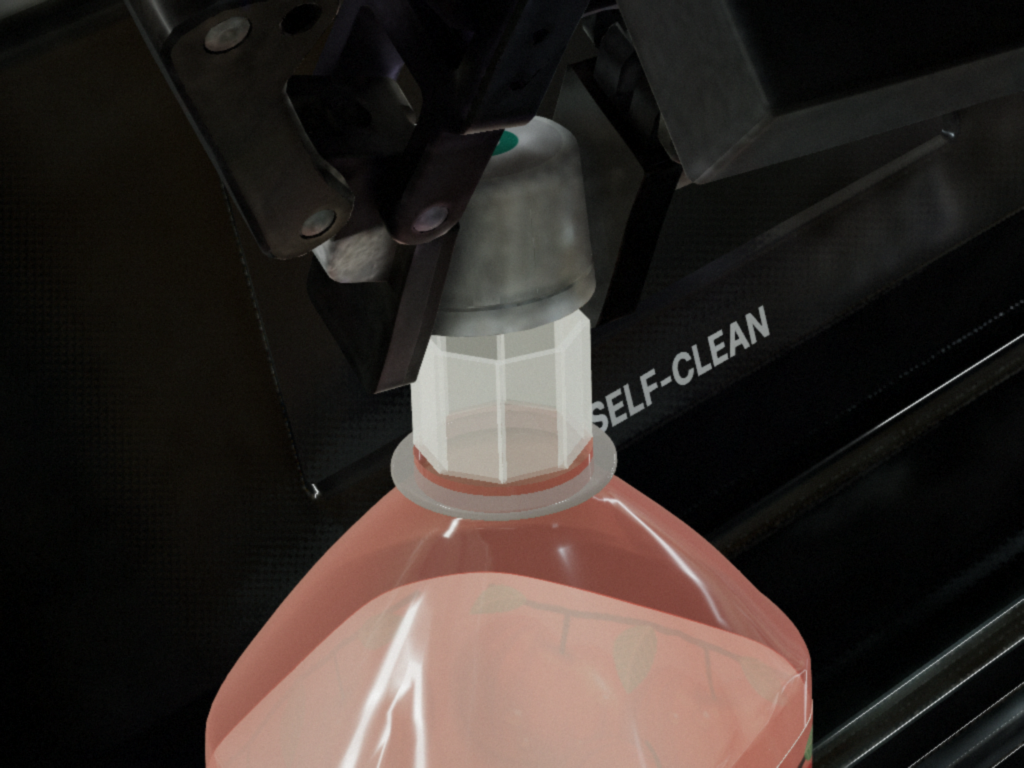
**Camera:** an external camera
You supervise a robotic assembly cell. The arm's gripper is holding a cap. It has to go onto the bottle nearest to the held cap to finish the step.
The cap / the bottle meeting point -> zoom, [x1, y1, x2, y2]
[260, 120, 620, 480]
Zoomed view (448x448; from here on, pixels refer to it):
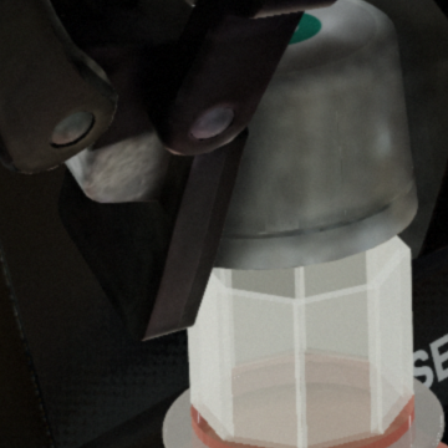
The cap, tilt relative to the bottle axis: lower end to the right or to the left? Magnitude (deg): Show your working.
Lower end at (282, 219)
10 mm back along its center line: (274, 139)
If it were straight, that would be at (278, 141)
The difference has a component of 4.4 px to the left
At about 8.67 px/mm, that's 4.4 / 8.67 = 0.5 mm
Its upper end leans asin(0.5 / 10) = 3° that way, so its lower end points to the right
Answer: Right, 3 degrees
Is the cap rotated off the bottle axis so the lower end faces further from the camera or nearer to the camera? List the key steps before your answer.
If it were straight, the cap would be seen about 64° from end-on
It's seen about 67° from end-on
Its upper end leans 67 - 64 = 3° further from the camera, so its lower end points nearer to the camera
Answer: Nearer
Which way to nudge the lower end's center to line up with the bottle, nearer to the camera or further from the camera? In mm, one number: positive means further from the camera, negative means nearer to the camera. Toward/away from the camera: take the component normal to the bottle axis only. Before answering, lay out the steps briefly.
Lower end at (282, 219), bottle at (298, 251)
Gap along the axis ≈ 3.6 mm
Pushed straight on, it lands at (284, 246)
Its miss has a component of 5.0 px further from the camera
Scale that way ≈ 3.86 px/mm
Offset = 5.0 / 3.86 = 1.3 mm
Answer: -1.3
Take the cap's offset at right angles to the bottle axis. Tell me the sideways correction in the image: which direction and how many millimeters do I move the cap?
Right, 1.6 mm
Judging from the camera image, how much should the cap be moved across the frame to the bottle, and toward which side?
1.6 mm toward the right
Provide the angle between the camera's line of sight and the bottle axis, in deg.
63 degrees
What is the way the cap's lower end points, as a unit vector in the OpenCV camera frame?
[0.09, 0.91, 0.41]
